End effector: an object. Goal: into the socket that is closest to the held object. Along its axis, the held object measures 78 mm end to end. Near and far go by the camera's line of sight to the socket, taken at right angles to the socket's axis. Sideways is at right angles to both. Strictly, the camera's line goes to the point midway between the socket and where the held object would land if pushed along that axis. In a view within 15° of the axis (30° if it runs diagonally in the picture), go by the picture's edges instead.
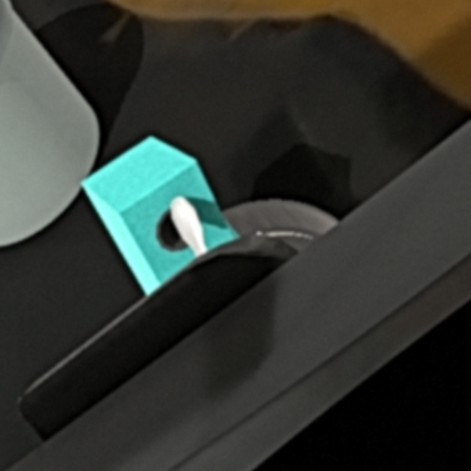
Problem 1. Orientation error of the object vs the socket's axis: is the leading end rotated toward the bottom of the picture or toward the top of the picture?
up
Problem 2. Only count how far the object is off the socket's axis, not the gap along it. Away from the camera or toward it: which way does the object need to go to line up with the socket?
away
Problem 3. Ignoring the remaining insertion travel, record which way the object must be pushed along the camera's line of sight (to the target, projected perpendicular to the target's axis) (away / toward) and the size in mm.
Away, 4.4 mm
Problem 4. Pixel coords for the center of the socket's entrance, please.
(178, 228)
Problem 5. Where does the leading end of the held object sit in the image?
(177, 200)
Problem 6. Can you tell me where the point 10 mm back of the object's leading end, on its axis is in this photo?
(189, 228)
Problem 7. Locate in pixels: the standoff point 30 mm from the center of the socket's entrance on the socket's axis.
(248, 280)
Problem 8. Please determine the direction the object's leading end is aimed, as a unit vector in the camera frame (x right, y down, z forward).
[-0.29, -0.60, 0.74]
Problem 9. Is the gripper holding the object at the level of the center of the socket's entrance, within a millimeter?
yes
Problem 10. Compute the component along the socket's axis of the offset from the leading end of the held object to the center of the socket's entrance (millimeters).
0.5
